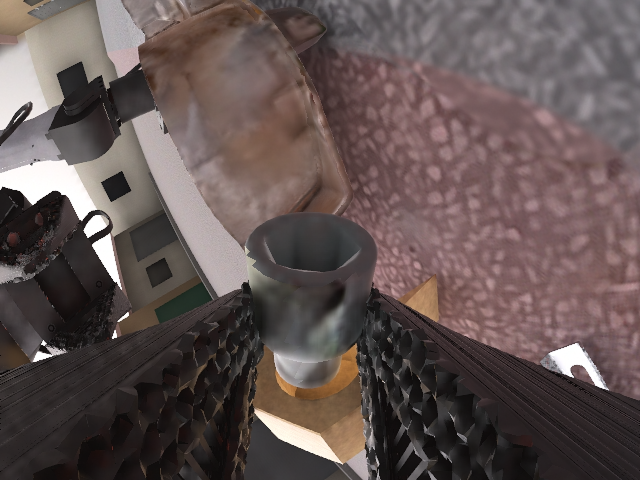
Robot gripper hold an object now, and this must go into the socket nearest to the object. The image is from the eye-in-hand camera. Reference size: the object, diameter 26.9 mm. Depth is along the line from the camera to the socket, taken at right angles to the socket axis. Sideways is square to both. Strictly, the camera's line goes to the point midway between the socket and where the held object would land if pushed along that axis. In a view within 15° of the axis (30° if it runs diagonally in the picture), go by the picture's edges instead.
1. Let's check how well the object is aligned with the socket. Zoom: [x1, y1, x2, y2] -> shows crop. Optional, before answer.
[140, 100, 520, 480]
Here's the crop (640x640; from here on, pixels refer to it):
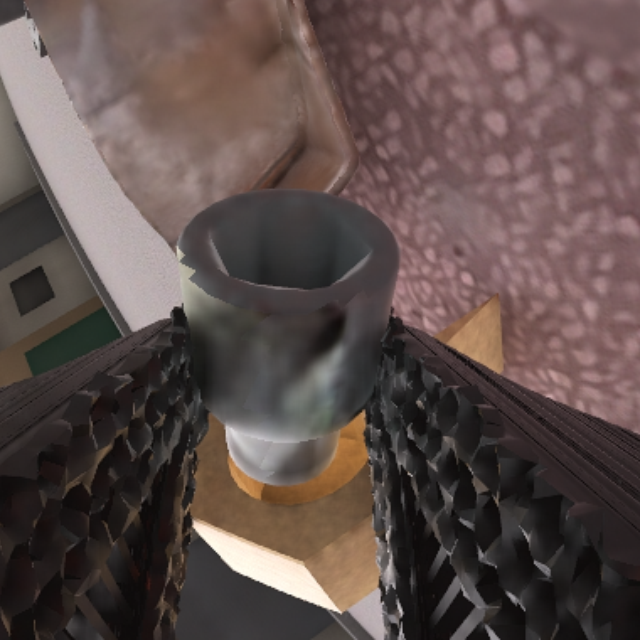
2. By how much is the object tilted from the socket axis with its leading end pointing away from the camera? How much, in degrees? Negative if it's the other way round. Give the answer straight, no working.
12
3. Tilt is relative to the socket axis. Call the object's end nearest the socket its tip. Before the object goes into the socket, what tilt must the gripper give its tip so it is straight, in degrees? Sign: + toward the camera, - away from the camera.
+12°
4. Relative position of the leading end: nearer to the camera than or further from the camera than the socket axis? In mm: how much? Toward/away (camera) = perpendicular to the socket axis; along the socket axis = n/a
8.5 mm nearer
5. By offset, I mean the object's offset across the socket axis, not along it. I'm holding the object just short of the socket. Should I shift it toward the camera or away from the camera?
I should shift it away from the camera.
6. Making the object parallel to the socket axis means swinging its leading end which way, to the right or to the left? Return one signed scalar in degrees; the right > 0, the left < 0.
16
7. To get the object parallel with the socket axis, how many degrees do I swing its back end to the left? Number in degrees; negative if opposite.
16
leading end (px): [282, 440]
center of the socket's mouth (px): [299, 439]
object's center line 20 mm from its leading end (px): [284, 366]
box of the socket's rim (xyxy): [227, 385, 376, 504]
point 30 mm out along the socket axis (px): [248, 330]
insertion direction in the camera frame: [0.28, 0.86, 0.43]
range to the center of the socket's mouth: 10.3 cm
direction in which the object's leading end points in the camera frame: [-0.05, 0.85, 0.53]
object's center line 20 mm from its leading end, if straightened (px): [242, 360]
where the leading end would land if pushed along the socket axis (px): [300, 474]
